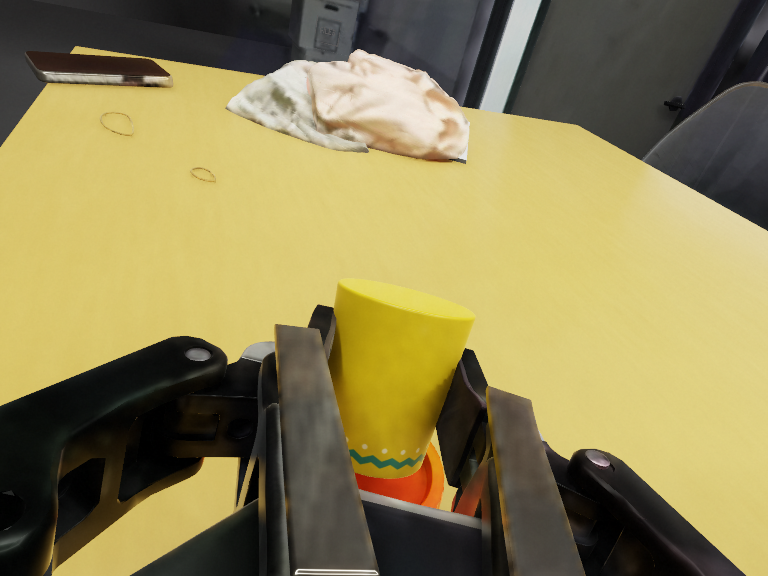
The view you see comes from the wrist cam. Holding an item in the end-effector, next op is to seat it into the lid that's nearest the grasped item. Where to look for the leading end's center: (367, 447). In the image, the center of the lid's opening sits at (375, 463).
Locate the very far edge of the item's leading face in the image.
(377, 426)
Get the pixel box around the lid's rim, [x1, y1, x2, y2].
[319, 417, 431, 517]
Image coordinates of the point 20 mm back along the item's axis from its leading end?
(383, 387)
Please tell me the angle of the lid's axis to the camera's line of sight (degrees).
38
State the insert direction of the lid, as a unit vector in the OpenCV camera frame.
[-0.22, 0.81, 0.54]
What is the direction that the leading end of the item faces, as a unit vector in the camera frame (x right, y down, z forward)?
[-0.24, 0.96, 0.13]
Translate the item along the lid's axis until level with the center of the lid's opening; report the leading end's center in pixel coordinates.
(359, 474)
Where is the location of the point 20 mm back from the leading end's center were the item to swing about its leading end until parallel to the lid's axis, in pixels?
(382, 404)
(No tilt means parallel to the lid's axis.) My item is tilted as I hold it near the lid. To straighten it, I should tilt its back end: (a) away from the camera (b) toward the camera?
b
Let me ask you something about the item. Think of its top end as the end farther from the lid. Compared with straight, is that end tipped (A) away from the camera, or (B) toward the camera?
A
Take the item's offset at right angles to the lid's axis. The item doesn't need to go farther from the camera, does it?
Yes, it does.
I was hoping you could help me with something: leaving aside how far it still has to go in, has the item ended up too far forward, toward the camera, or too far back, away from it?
forward
